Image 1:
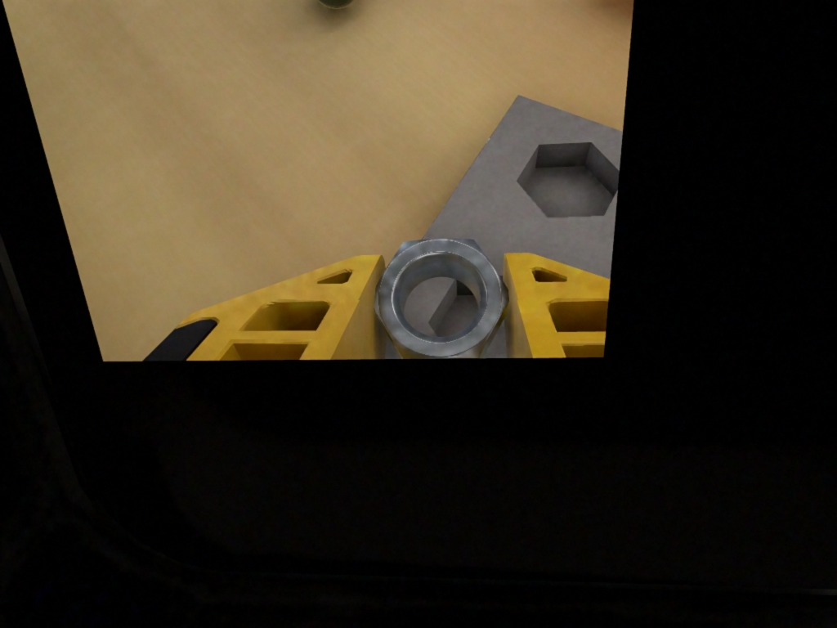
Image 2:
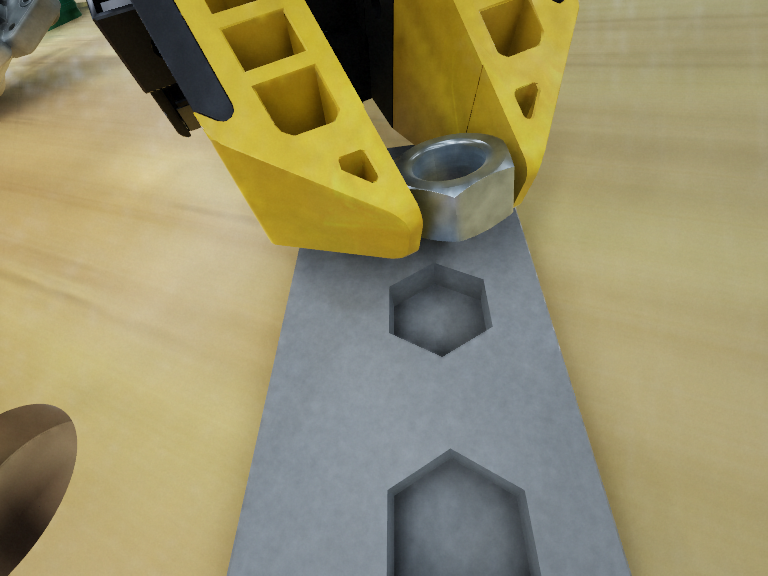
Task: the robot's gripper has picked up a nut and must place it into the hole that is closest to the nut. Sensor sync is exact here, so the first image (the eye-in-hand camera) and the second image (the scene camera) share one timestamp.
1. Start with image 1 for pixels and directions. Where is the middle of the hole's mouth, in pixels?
[487, 321]
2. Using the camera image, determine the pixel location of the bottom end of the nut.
[441, 314]
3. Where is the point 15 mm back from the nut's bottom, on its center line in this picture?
[438, 289]
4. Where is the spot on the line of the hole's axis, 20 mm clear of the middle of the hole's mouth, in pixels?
[491, 278]
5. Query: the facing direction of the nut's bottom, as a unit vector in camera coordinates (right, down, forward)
[0.07, 0.28, 0.96]
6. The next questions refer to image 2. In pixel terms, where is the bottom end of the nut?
[453, 208]
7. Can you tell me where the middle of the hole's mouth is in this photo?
[437, 305]
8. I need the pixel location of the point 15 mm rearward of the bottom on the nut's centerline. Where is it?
[445, 140]
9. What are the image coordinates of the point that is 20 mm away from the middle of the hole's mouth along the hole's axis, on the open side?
[434, 249]
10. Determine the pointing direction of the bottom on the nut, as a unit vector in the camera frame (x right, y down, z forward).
[0.24, 0.69, 0.69]
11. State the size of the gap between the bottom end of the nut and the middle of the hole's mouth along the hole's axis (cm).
2.0 cm
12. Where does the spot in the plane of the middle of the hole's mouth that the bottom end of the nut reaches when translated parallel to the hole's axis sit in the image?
[452, 267]
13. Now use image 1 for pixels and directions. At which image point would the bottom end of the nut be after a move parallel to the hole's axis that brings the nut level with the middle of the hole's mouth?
[444, 353]
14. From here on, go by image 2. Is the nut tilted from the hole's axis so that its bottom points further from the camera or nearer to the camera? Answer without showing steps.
nearer
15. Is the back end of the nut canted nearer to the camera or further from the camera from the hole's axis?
further
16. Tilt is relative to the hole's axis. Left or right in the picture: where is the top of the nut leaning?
Left
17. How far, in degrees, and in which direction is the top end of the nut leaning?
6° to the left
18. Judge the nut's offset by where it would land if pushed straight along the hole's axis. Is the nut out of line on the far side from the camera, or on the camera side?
On the far side from the camera, 12 mm.
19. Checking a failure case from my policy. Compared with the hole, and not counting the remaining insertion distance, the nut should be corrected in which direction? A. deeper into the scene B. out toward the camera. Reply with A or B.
B
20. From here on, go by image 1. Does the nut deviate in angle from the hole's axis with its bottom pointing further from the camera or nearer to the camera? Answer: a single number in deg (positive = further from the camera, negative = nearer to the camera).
10
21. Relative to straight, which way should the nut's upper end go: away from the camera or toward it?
Its upper end should go away from the camera.
